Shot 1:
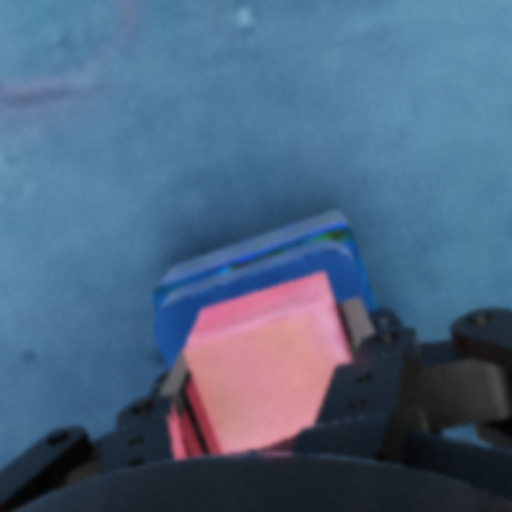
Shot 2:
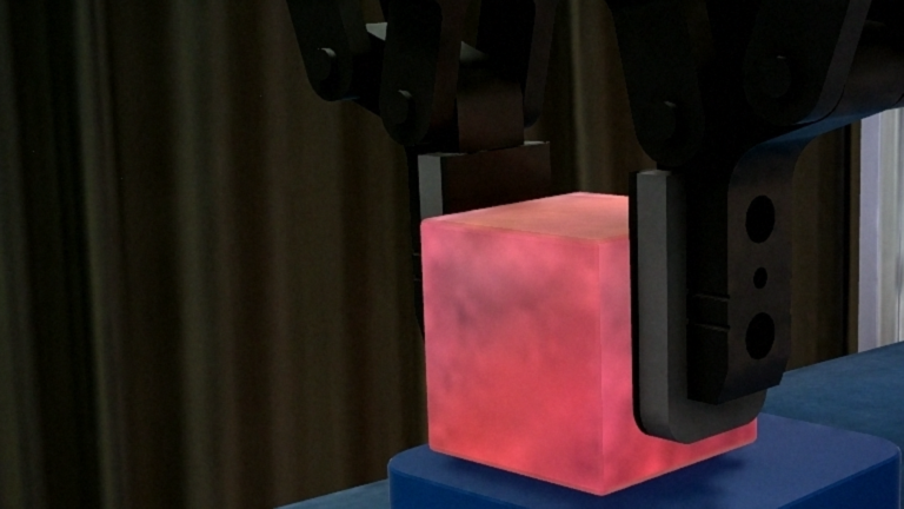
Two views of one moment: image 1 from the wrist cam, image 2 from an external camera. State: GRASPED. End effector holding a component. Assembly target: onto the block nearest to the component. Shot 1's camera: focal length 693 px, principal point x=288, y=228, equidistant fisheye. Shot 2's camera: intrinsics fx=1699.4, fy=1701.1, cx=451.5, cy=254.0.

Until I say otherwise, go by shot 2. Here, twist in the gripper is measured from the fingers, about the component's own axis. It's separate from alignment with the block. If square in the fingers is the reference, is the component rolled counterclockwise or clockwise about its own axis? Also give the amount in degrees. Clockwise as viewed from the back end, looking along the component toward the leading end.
0.4 deg counterclockwise

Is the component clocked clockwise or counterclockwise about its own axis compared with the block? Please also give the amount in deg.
1.9 deg clockwise

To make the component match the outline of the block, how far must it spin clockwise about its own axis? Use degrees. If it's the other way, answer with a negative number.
-1.9

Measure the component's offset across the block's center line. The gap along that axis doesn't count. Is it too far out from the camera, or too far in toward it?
Too far in toward the camera, 4 mm.

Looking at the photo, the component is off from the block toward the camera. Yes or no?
Yes

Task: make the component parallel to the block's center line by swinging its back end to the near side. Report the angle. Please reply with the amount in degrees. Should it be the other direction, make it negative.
0.6

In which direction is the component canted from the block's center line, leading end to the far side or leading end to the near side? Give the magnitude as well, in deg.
0.6 deg to the near side

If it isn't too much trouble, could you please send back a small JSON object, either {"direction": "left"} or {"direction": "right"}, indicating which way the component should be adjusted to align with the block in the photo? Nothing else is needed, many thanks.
{"direction": "right"}

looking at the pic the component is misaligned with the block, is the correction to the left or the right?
to the right
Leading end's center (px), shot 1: x=281, y=349
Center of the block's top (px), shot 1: x=281, y=375
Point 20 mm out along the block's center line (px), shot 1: x=279, y=403
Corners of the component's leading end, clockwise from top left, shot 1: x=200, y=308, x=324, y=270, x=361, y=387, x=241, y=422
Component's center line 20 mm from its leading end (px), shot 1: x=281, y=374
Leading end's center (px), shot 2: x=592, y=446
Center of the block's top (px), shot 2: x=643, y=453
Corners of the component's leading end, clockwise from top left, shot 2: x=426, y=450, x=584, y=403, x=759, y=442, x=602, y=498
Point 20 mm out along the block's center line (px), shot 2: x=641, y=325
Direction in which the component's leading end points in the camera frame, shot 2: [0.04, 0.98, 0.17]
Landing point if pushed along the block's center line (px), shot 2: x=592, y=462
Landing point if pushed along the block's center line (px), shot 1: x=281, y=346

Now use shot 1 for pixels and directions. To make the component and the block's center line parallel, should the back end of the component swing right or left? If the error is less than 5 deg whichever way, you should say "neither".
neither

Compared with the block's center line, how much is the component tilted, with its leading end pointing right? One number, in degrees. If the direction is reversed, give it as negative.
-0.6
